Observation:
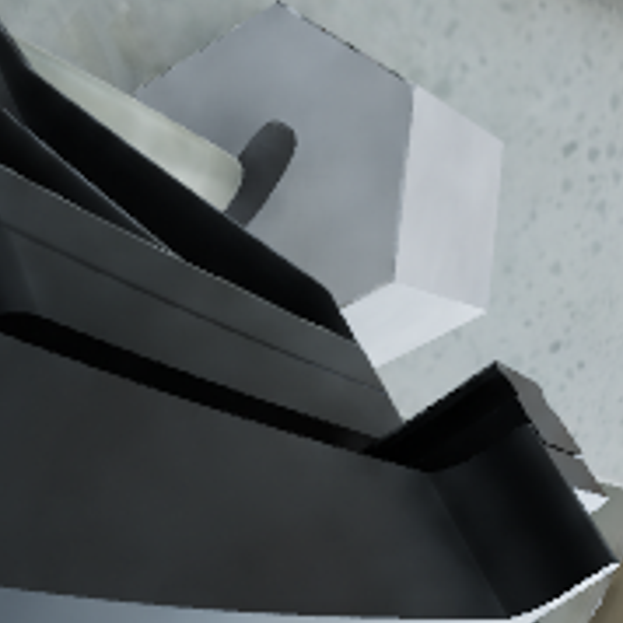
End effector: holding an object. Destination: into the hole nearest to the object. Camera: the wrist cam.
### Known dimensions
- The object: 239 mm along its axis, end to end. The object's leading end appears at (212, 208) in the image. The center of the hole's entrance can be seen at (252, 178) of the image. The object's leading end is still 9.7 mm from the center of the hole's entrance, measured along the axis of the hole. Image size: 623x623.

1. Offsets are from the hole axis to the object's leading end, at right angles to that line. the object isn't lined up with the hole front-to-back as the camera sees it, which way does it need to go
back, away from the camera
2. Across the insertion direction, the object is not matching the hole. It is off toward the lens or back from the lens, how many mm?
Toward the lens, 1.4 mm.
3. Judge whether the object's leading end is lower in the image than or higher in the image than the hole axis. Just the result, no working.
Lower
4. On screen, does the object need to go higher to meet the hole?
Yes
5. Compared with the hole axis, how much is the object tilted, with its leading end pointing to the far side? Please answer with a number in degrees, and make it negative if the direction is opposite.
1
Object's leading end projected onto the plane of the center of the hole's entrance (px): (243, 219)
